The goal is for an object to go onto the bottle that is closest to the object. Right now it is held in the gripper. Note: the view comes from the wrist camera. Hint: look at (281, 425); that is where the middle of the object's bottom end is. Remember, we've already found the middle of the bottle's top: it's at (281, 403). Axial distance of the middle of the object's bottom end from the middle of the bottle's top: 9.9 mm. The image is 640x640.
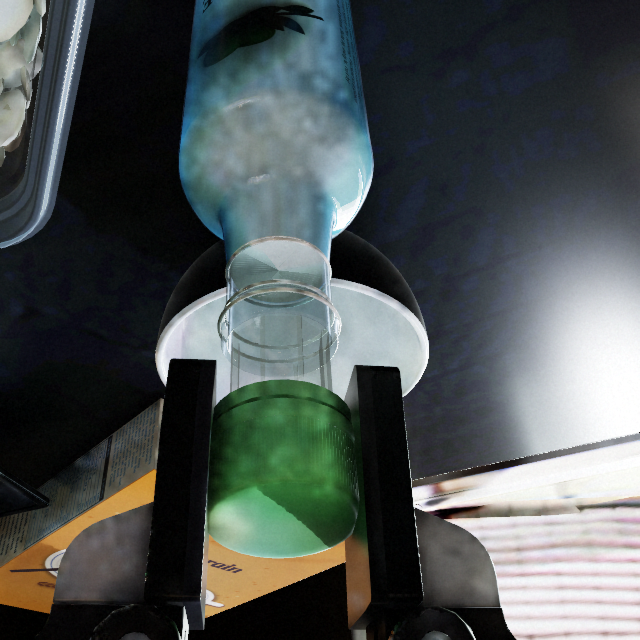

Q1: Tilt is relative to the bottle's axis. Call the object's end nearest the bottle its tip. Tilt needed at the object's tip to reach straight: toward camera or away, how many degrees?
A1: Toward, 7.7°

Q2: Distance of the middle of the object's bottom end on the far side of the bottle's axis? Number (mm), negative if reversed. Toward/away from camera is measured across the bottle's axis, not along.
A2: -9.4

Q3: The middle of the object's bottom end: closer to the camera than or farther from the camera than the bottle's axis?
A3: closer

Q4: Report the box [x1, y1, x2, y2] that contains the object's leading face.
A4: [208, 378, 353, 466]

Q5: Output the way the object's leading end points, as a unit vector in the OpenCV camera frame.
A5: [-0.05, -0.70, 0.71]

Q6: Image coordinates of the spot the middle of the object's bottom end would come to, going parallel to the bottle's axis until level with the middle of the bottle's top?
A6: (280, 377)

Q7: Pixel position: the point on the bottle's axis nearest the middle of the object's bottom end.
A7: (282, 450)
